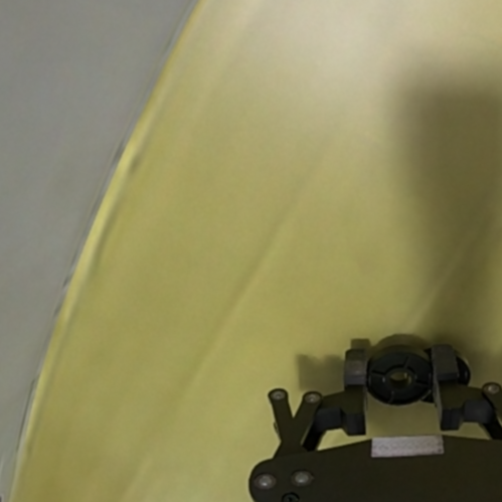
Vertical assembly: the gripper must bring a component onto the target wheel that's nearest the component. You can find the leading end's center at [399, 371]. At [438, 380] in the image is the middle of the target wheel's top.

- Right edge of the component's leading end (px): [433, 367]
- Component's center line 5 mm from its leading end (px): [399, 379]
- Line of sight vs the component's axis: 35°
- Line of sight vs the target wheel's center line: 37°
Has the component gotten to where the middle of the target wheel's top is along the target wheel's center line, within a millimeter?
No
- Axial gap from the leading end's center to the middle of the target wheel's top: 5.9 mm
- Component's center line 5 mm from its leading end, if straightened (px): [399, 379]
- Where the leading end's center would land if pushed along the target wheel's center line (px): [398, 363]
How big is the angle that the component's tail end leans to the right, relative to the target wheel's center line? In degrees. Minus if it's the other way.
1
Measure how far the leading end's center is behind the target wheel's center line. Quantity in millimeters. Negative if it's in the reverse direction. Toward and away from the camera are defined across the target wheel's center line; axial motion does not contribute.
-11.0
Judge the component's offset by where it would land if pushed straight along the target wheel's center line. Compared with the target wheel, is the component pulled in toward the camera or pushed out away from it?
Pulled in
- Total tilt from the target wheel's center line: 1°
